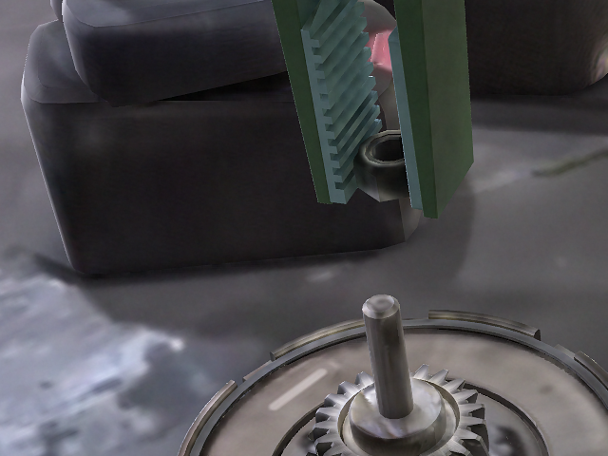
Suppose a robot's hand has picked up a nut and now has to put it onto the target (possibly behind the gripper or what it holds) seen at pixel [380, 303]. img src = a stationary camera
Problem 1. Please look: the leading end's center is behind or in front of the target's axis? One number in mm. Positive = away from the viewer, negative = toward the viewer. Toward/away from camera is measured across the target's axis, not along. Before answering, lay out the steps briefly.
Leading end at (395, 178), target at (380, 303)
Gap along the axis ≈ 33.9 mm
Pushed straight on, it lands at (411, 289)
Its miss has a component of 8.9 px away from the viewer
Scale that way ≈ 2.56 px/mm
Offset = 8.9 / 2.56 = 3.5 mm
Answer: +3.5
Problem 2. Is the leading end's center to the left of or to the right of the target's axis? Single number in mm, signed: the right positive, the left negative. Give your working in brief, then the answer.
Leading end at (395, 178), target at (380, 303)
Gap along the axis ≈ 33.9 mm
Pushed straight on, it lands at (411, 289)
Its miss has a component of 32.6 px to the right
Scale that way ≈ 4.09 px/mm
Offset = 32.6 / 4.09 = 8.0 mm
Answer: +8.0
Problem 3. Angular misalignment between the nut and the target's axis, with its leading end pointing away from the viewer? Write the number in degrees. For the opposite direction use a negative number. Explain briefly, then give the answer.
Leading end at (395, 178)
10 mm back along its center line: (390, 142)
If it were straight, that would be at (390, 143)
The difference has a component of 0.3 px away from the viewer
At about 2.42 px/mm, that's 0.3 / 2.42 = 0.1 mm
Its upper end leans asin(0.1 / 10) = 1° that way, so its leading end points toward the viewer
Answer: -1
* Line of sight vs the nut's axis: 56°
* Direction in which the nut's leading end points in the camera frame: [0.15, 0.80, 0.58]
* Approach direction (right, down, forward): [0.14, 0.79, 0.59]
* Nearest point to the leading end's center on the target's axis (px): (363, 191)
